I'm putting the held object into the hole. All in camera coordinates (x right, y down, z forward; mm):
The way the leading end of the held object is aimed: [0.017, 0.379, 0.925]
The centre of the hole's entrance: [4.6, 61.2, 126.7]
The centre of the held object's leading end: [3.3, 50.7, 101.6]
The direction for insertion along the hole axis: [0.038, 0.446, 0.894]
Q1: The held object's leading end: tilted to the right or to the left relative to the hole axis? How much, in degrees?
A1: 1° left
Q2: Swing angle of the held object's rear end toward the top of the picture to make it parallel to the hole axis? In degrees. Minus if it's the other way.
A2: 4
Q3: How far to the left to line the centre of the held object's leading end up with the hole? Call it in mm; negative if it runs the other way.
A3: -0.2
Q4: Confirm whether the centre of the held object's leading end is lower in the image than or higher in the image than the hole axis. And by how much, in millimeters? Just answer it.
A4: 1.8 mm lower
